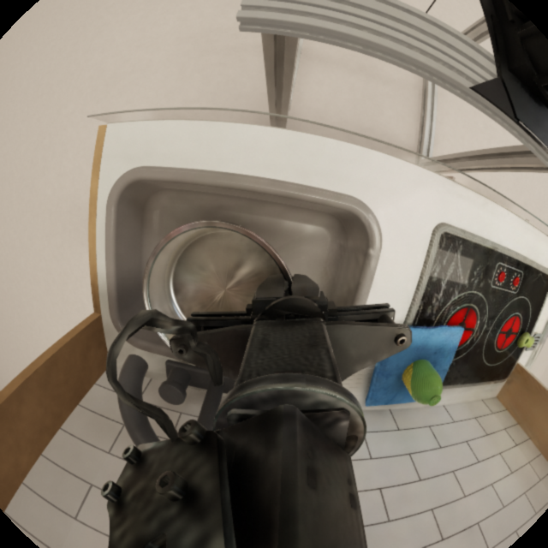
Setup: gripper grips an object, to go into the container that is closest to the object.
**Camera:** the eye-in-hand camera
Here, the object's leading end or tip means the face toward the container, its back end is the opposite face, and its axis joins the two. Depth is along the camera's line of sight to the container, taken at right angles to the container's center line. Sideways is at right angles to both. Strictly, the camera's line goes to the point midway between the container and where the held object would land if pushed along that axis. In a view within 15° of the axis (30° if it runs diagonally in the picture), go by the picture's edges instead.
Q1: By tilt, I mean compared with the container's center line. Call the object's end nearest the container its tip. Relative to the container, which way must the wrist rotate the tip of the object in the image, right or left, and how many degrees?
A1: Left, 5 degrees
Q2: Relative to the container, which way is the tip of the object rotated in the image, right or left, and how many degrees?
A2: Right, 5 degrees
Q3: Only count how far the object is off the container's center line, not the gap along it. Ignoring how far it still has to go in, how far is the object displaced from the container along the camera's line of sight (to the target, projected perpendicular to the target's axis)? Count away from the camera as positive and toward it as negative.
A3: -12.1 mm
